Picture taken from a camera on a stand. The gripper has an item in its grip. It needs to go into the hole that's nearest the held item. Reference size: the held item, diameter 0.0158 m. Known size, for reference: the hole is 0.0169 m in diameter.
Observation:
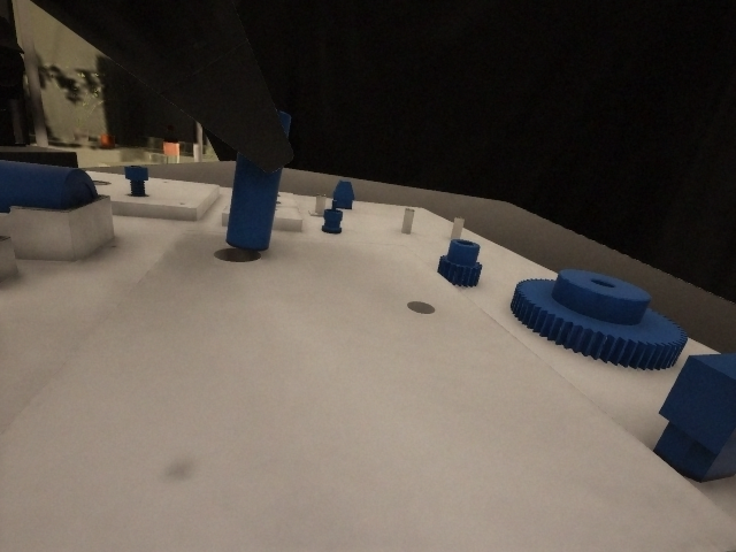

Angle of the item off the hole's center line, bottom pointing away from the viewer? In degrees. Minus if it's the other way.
-1
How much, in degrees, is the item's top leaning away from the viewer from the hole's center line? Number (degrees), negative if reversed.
+1
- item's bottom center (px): [247, 245]
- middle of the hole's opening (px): [238, 254]
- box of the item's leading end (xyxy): [225, 239, 268, 251]
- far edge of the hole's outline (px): [238, 247]
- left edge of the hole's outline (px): [213, 253]
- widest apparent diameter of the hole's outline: 47 px
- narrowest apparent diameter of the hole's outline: 14 px
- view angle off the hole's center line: 72°
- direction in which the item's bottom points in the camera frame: [-0.24, 0.93, 0.28]
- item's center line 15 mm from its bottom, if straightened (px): [248, 206]
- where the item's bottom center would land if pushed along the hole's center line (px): [247, 254]
